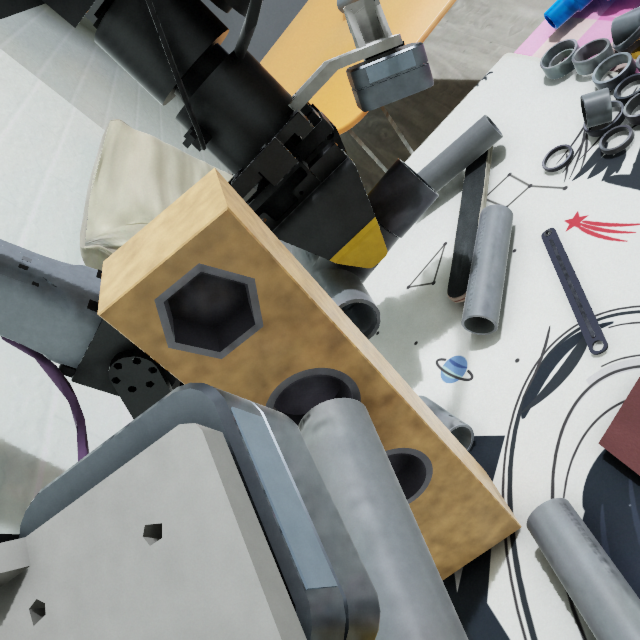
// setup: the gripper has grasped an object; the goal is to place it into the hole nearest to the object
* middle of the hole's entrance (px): x=313, y=408
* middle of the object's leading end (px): x=332, y=423
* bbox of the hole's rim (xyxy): [272, 374, 353, 440]
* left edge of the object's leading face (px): x=298, y=436
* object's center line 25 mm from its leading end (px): x=354, y=479
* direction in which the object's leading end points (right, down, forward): [-0.27, -0.62, 0.73]
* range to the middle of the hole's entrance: 23.3 cm
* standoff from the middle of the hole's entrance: 0.008 m
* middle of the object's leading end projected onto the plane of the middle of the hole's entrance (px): x=327, y=408
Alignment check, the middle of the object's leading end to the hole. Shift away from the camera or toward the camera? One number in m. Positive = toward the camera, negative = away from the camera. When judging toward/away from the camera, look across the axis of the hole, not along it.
+0.003
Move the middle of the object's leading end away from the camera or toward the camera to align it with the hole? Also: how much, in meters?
0.003 m toward
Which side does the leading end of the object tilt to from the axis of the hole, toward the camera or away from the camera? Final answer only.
toward
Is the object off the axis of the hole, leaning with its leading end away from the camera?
no
